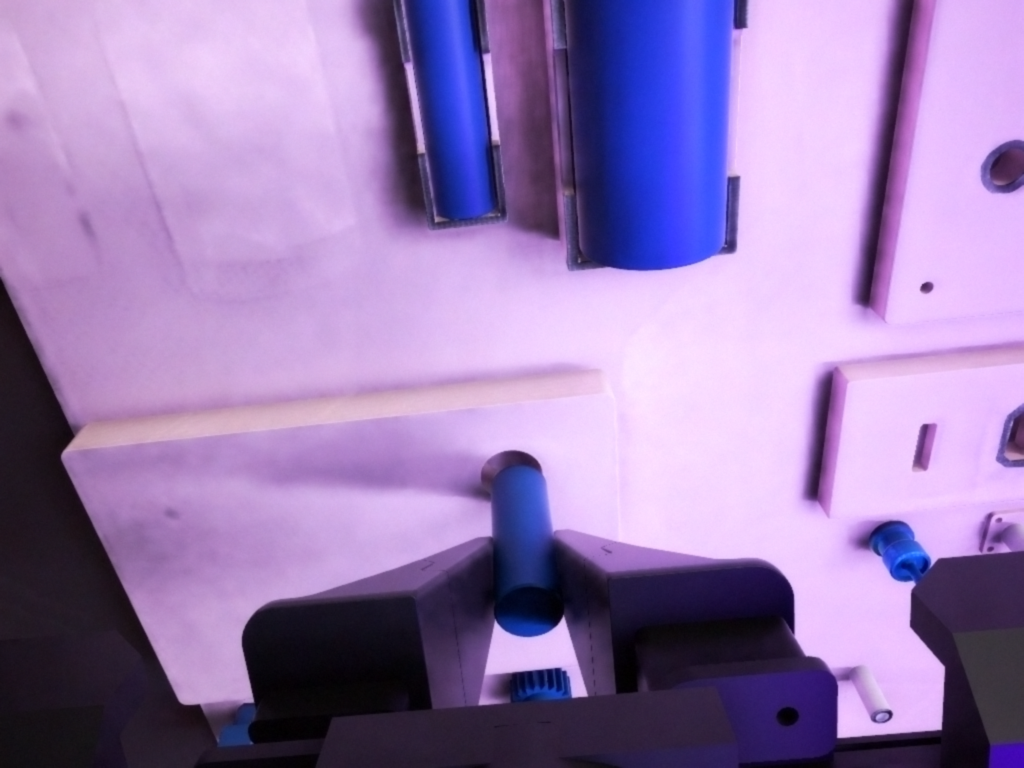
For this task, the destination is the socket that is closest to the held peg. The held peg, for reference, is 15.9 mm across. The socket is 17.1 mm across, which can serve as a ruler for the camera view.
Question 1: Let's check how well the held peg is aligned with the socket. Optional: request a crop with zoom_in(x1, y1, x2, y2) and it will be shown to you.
zoom_in(390, 400, 630, 640)
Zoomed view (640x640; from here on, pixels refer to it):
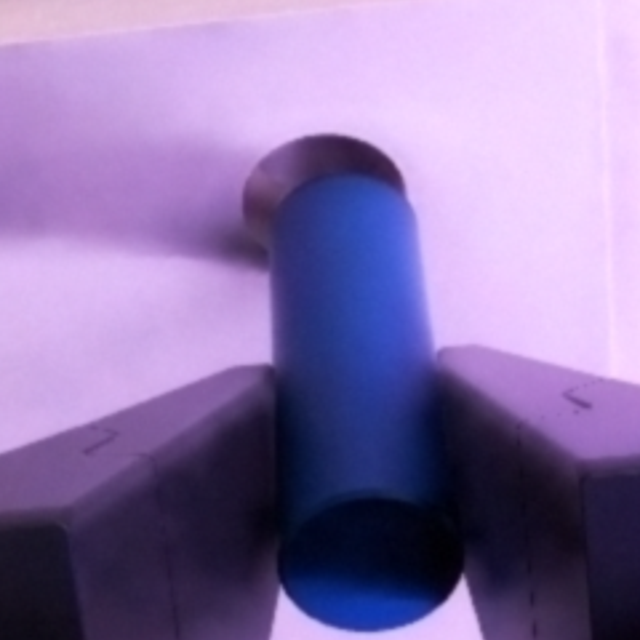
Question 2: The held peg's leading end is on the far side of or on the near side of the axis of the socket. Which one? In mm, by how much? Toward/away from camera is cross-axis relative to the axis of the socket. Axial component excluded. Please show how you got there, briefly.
Leading end at (343, 233), socket at (324, 202)
Gap along the axis ≈ 1.8 mm
Pushed straight in, it lands at (342, 222)
Its miss has a component of 21.5 px to the far side
Scale that way ≈ 7.55 px/mm
Offset = 21.5 / 7.55 = 2.8 mm
Answer: far side, 2.8 mm
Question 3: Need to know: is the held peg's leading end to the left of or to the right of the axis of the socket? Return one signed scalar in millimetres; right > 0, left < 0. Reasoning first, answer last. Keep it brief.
Leading end at (343, 233), socket at (324, 202)
Gap along the axis ≈ 1.8 mm
Pushed straight in, it lands at (342, 222)
Its miss has a component of 16.8 px right
Scale that way ≈ 9.44 px/mm
Offset = 16.8 / 9.44 = 1.8 mm
Answer: 1.8
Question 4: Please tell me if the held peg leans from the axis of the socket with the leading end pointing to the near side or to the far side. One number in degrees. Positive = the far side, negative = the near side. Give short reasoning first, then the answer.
If it were straight, the held peg would be seen about 38° from end-on
It's seen about 34° from end-on
Its rear end leans 38 - 34 = 4° to the near side, so its leading end points to the far side
Answer: 4
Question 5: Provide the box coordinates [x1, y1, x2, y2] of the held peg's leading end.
[269, 169, 418, 294]
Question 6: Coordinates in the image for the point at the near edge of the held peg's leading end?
(339, 169)
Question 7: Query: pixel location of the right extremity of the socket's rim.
(406, 196)
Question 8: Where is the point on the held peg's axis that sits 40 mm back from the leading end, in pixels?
(365, 489)
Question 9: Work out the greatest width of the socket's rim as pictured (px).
163 px
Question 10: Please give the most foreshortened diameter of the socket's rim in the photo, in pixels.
130 px
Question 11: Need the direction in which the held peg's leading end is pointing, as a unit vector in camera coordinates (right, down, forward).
[-0.04, -0.45, 0.89]
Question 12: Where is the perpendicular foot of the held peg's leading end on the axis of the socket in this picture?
(325, 212)
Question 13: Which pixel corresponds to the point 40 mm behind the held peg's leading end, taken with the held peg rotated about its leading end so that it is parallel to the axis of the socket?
(365, 512)
